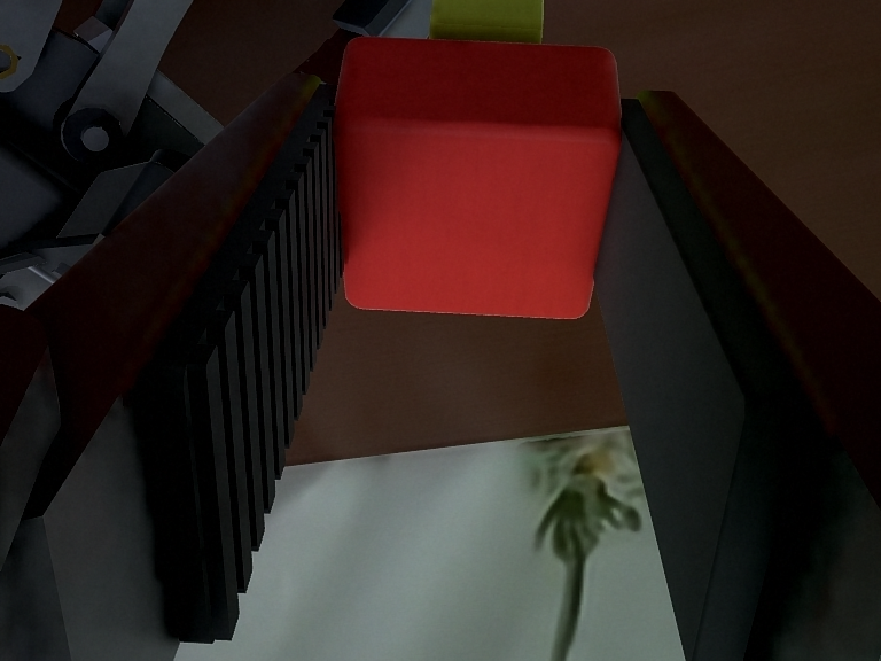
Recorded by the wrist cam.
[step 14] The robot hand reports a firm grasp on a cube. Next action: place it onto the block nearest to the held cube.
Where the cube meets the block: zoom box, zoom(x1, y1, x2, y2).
zoom(300, 0, 670, 370)
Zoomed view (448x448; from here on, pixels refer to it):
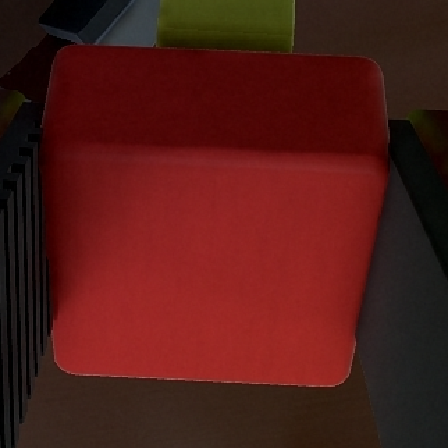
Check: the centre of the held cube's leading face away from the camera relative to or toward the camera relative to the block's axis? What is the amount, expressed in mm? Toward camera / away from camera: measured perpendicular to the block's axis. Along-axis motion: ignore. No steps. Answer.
Toward, 2.5 mm
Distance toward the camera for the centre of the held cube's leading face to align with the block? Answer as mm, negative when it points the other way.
-2.5
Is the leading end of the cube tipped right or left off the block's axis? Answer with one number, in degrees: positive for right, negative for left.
-1
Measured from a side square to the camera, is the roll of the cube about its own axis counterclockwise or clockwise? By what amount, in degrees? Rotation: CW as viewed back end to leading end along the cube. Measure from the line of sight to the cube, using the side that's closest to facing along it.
Clockwise, 1 deg
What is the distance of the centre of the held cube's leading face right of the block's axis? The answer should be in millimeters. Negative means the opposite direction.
-0.5
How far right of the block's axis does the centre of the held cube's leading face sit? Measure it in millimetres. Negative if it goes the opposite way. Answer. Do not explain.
-0.5
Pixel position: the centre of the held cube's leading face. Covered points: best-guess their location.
(211, 172)
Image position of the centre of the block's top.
(218, 149)
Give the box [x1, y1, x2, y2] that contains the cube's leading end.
[52, 36, 386, 283]
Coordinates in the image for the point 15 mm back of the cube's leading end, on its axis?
(206, 282)
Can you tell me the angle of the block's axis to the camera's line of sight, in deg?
39 deg
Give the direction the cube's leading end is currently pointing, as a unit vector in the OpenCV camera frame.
[0.05, -0.79, 0.62]
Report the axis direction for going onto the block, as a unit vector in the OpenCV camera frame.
[0.07, -0.78, 0.63]
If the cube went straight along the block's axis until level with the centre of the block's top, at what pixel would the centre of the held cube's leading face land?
(214, 129)
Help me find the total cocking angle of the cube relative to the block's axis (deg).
1 deg
